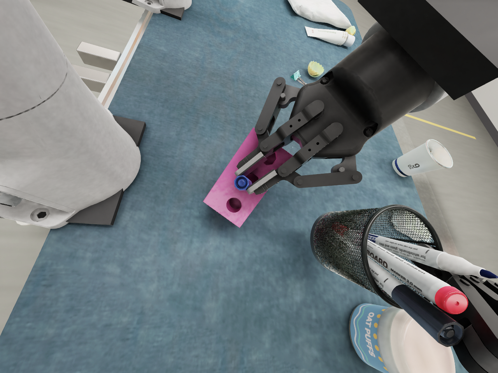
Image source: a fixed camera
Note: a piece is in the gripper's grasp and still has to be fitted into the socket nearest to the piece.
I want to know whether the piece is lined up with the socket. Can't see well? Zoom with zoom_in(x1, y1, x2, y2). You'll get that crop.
zoom_in(210, 130, 310, 230)
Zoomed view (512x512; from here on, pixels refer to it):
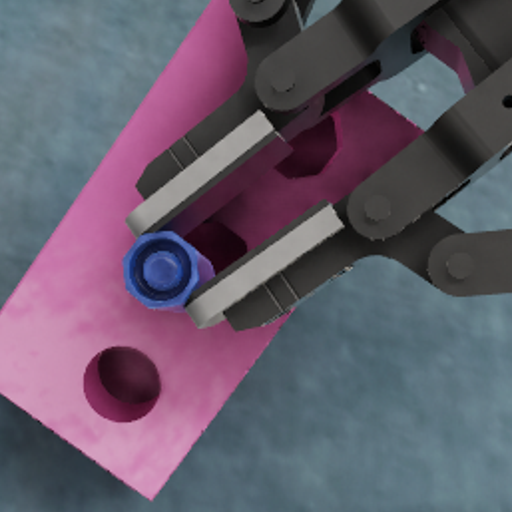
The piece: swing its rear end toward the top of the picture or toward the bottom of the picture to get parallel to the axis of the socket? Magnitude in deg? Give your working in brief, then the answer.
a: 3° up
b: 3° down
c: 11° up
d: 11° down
Leading end at [184, 280]
30 mm back along its center line: [160, 269]
If it were straight, that would be at [169, 297]
The difference has a component of 27.4 px toward the top of the picture
At about 4.82 px/mm, that's 27.4 / 4.82 = 5.7 mm
Its rear end leans asin(5.7 / 30) = 11° that way, so its leading end points toward the bottom of the picture
=> d
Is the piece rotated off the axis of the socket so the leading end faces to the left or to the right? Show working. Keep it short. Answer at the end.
Leading end at [184, 280]
30 mm back along its center line: [160, 269]
If it were straight, that would be at [169, 297]
The difference has a component of 8.5 px to the left
At about 4.82 px/mm, that's 8.5 / 4.82 = 1.8 mm
Its rear end leans asin(1.8 / 30) = 3° that way, so its leading end points to the right
=> right
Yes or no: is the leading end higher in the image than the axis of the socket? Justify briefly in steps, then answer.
Leading end at [184, 280], socket at [208, 263]
Gap along the axis ≈ 3.8 mm
Pushed straight in, it lands at [185, 278]
Its miss has a component of 15.6 px toward the bottom of the picture
Scale that way ≈ 4.07 px/mm
Offset = 15.6 / 4.07 = 3.8 mm
=> no
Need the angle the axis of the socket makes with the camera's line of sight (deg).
7
